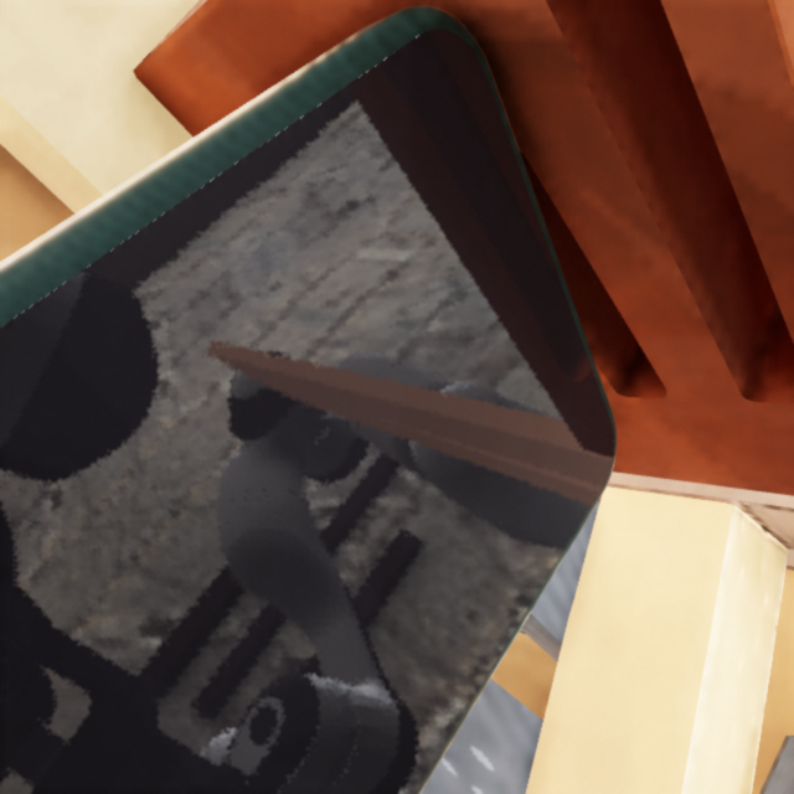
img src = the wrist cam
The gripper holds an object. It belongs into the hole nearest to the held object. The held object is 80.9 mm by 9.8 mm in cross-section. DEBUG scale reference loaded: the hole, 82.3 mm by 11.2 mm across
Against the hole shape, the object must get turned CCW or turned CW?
CCW
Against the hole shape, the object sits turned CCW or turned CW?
CW
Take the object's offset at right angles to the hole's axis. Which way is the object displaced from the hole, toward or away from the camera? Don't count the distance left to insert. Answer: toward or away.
toward
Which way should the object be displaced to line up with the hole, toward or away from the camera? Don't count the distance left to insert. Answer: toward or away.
away
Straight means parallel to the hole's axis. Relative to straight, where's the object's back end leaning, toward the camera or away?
It's leaning toward the camera.
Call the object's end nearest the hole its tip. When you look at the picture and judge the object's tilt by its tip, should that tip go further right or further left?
The tip should go further left.
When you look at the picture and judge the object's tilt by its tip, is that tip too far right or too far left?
The tip is too far right.
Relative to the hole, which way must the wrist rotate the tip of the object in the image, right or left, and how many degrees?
Left, 11 degrees
